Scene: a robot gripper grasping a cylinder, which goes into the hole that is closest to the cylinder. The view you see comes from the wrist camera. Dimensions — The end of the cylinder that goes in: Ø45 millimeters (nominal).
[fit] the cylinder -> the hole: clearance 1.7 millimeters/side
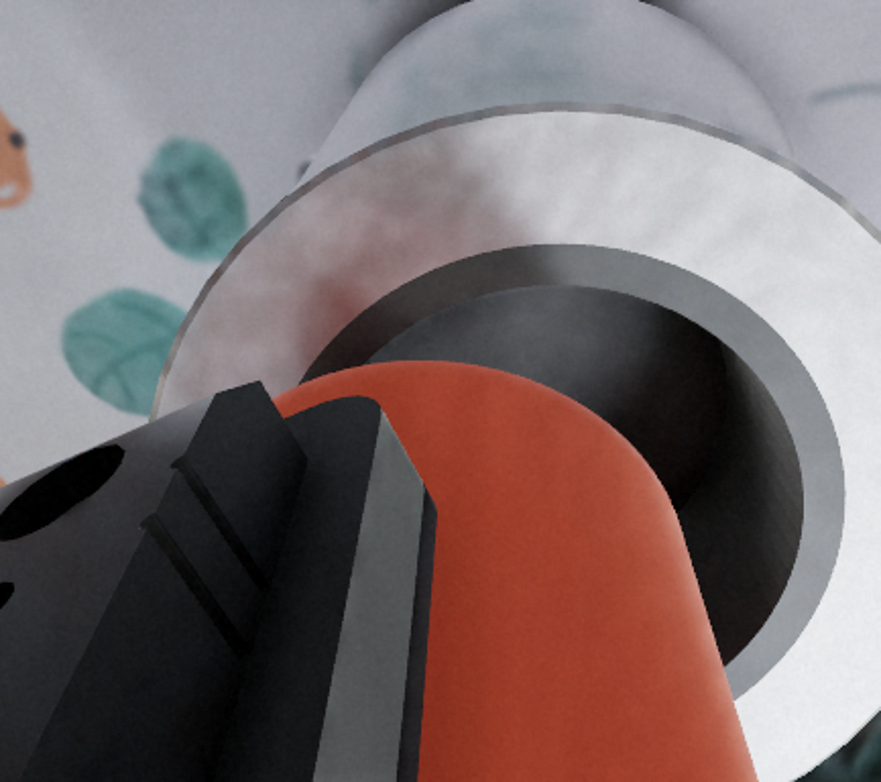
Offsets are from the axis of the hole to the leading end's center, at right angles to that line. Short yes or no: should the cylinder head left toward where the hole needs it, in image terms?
No
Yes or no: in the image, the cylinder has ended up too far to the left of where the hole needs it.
Yes
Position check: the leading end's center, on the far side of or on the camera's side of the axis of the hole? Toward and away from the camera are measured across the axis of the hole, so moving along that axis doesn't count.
camera's side
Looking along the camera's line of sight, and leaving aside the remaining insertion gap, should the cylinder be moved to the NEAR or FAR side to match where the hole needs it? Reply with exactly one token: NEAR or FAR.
FAR
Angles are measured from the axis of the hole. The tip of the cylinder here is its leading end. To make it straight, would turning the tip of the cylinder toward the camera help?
No
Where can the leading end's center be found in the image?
(420, 584)
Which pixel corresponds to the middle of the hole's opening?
(544, 527)
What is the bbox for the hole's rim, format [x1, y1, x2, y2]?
[298, 284, 802, 732]
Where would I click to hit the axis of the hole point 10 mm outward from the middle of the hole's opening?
(551, 580)
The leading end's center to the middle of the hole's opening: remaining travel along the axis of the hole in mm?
12 mm
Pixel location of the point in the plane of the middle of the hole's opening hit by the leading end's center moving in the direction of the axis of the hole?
(426, 521)
